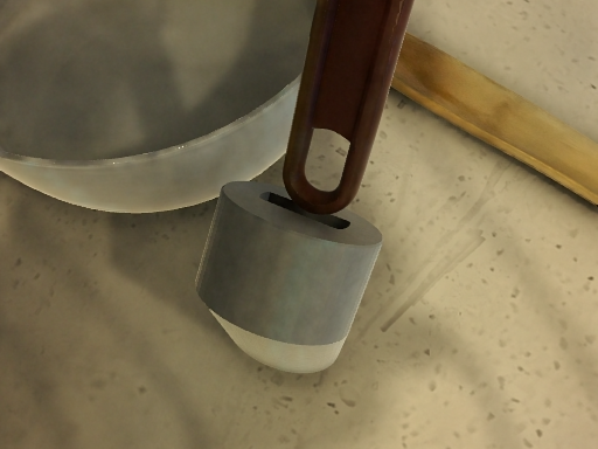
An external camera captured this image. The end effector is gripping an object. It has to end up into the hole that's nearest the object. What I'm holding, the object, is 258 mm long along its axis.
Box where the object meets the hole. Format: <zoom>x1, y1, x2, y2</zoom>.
<zoom>130, 10, 440, 320</zoom>
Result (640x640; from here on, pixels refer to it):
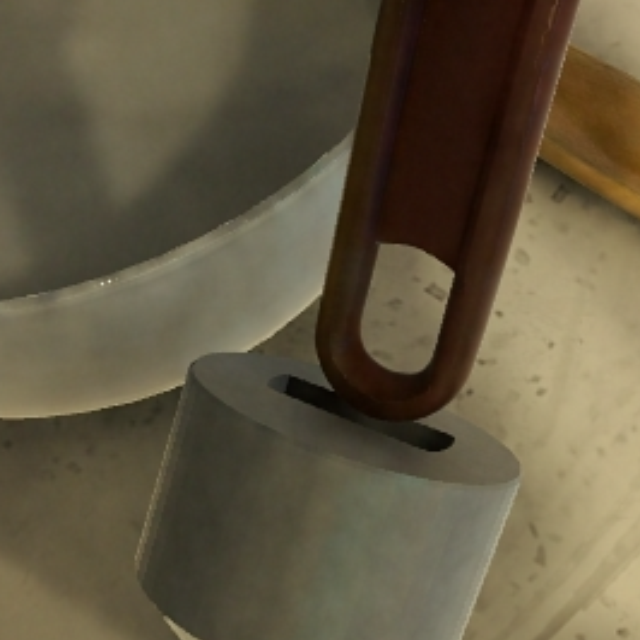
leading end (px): (377, 413)
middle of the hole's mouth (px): (358, 412)
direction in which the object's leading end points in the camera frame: [-0.21, 0.85, 0.48]
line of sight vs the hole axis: 76°
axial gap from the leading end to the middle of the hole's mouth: 1.4 mm
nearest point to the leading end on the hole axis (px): (362, 402)
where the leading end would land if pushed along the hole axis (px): (373, 423)
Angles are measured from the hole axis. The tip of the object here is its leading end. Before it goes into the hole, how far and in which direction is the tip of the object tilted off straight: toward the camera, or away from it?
14° away from the camera
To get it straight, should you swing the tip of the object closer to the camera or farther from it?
closer
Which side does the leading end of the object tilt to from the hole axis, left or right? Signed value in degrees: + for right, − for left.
4
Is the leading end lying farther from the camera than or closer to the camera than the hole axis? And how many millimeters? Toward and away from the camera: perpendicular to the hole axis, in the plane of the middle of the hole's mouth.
3.2 mm closer
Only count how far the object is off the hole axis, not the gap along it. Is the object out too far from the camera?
No
